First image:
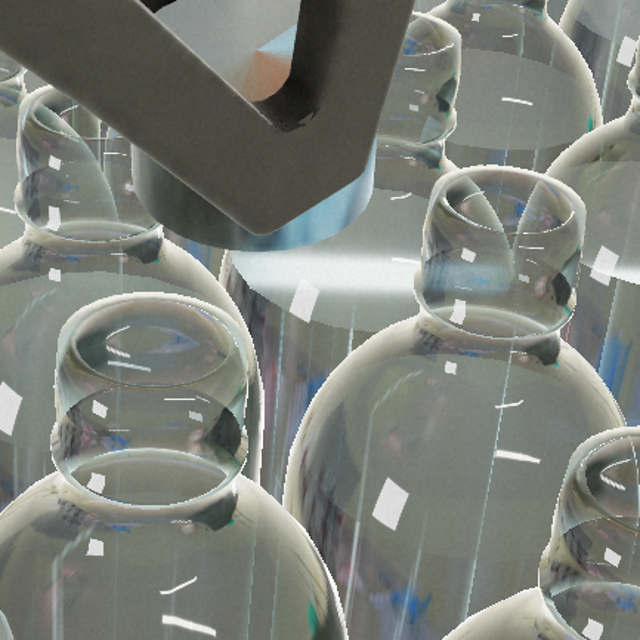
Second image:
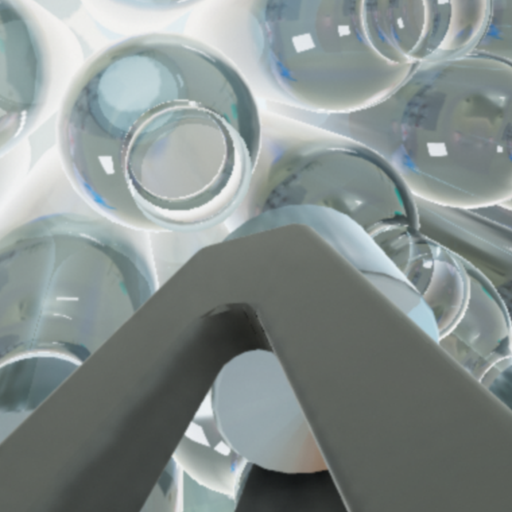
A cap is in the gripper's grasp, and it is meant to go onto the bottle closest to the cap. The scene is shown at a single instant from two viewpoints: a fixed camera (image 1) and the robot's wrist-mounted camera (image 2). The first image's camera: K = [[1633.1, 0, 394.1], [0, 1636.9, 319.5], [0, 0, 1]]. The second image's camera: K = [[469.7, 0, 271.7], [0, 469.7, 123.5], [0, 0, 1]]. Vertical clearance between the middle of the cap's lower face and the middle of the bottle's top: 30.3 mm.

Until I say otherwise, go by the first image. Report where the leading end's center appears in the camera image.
(253, 175)

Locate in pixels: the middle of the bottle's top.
(153, 341)

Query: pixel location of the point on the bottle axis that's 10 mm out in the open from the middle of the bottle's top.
(155, 276)

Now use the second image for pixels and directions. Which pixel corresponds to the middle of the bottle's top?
(192, 173)

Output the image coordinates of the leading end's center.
(291, 290)

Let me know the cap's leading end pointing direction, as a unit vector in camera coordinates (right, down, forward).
[-0.25, -0.28, 0.93]

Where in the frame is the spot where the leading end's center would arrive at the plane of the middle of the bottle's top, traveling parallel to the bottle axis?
(239, 223)

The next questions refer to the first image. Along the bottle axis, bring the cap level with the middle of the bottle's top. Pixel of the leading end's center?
(239, 388)

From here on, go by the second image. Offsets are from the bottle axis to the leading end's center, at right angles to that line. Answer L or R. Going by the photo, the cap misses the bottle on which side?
R

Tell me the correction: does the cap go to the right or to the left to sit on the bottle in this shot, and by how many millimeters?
To the left, 9.6 millimeters

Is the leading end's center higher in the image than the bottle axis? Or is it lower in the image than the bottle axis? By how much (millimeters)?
11.4 mm lower

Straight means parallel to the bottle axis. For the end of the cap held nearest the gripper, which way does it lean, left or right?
left

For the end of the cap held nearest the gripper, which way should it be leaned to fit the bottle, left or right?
right

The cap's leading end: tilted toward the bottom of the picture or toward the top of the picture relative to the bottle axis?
up

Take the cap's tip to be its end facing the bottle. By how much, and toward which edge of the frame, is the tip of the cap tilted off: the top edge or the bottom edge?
9° toward the top edge
